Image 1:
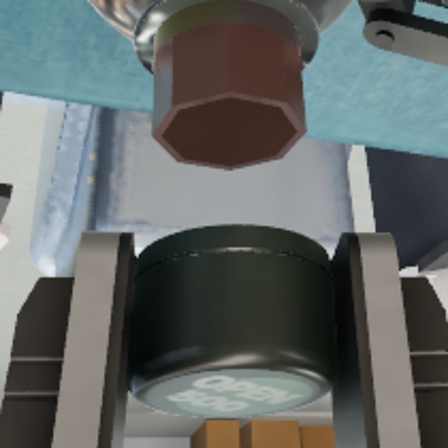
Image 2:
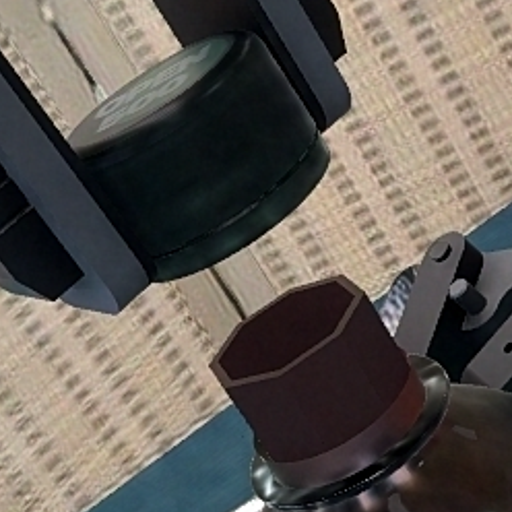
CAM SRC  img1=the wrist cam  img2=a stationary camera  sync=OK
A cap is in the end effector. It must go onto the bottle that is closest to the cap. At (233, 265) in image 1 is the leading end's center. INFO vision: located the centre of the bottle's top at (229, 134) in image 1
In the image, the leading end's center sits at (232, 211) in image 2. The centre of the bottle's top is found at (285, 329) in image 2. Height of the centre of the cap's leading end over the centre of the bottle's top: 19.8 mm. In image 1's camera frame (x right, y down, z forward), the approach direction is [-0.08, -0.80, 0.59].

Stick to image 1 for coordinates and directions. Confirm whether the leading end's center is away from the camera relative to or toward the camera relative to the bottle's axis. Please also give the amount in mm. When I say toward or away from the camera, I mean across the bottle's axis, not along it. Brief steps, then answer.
Image 1: leading end at (233, 265), bottle at (229, 134)
Image 2: leading end at (232, 211), bottle at (285, 329)
Let g be the gap along the axis, d the offset away from image 1's camera, and s the offset to the right in image 1
s ≈ 0.1 mm
In image 1 it looks 19.8 mm out along the axis: 0.86 g + 0.51 d = 19.8
In image 2 it looks 16.4 mm out along the axis: 0.92 g - 0.35 d + 0.18 s = 16.4
Solving: g = 19.8 mm, d = 5.4 mm
Final answer: 5.4 mm away

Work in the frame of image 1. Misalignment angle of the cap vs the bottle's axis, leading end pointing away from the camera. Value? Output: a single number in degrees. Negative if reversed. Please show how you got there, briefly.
If it were straight, the cap would be seen about 68° from end-on
It's seen about 68° from end-on
Its tail end leans 68 - 68 = 0°
Final answer: 0

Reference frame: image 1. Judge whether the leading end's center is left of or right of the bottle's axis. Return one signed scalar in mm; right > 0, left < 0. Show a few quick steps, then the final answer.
Leading end at (233, 265), bottle at (229, 134)
Gap along the axis ≈ 19.8 mm
Pushed straight on, it lands at (230, 150)
Its miss has a component of 0.7 px right
Scale that way ≈ 6.16 px/mm
Offset = 0.7 / 6.16 = 0.1 mm
Final answer: 0.1
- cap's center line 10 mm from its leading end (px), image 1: (233, 330)
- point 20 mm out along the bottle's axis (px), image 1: (232, 252)
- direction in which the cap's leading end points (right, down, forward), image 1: [-0.06, -0.80, 0.60]
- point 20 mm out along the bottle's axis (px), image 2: (209, 211)
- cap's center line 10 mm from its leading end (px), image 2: (190, 148)
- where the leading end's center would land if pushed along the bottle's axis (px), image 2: (308, 330)

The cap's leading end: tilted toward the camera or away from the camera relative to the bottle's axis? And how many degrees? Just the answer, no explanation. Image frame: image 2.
0 degrees
